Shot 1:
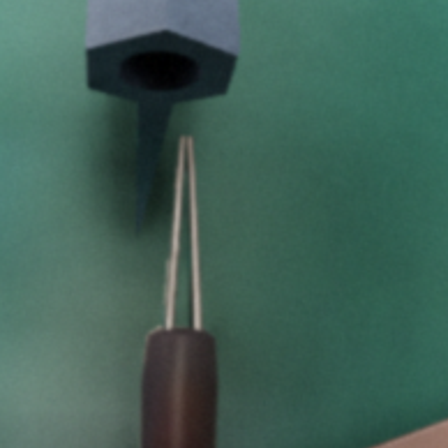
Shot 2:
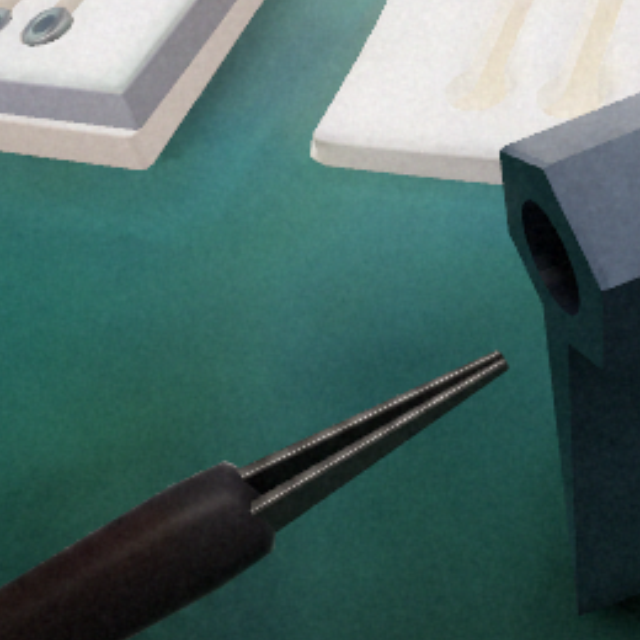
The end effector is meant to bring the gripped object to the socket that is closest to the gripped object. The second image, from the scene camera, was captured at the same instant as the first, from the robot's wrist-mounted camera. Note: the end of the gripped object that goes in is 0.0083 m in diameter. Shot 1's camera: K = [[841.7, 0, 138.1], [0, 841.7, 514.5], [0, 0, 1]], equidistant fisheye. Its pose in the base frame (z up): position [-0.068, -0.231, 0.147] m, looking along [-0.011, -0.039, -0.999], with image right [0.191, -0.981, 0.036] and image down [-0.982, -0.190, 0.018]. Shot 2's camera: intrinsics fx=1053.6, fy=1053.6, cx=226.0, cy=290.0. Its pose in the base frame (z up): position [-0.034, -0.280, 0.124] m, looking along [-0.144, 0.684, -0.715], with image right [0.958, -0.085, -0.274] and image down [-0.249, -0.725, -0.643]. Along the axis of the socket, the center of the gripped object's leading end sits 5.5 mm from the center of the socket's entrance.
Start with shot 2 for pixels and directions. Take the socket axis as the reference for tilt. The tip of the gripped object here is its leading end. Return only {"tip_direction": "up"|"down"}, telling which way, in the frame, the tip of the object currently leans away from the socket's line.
{"tip_direction": "up"}

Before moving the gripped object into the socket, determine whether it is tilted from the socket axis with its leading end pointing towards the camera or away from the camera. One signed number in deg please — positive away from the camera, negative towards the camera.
-11.2

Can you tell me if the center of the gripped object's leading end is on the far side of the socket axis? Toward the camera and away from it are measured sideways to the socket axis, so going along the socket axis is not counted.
Yes

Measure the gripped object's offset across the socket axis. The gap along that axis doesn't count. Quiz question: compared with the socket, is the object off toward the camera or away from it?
Away from it
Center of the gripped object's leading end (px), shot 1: [186, 136]
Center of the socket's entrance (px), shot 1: [159, 71]
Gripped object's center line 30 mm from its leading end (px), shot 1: [179, 397]
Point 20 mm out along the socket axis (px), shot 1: [157, 241]
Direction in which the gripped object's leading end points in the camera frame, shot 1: [0.02, -0.96, -0.26]
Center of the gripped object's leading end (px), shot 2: [504, 358]
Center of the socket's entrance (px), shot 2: [549, 257]
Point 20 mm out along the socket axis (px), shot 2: [296, 357]
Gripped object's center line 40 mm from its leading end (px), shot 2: [75, 604]
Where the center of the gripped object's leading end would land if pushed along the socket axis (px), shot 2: [574, 331]
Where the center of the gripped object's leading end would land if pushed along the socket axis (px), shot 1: [186, 93]
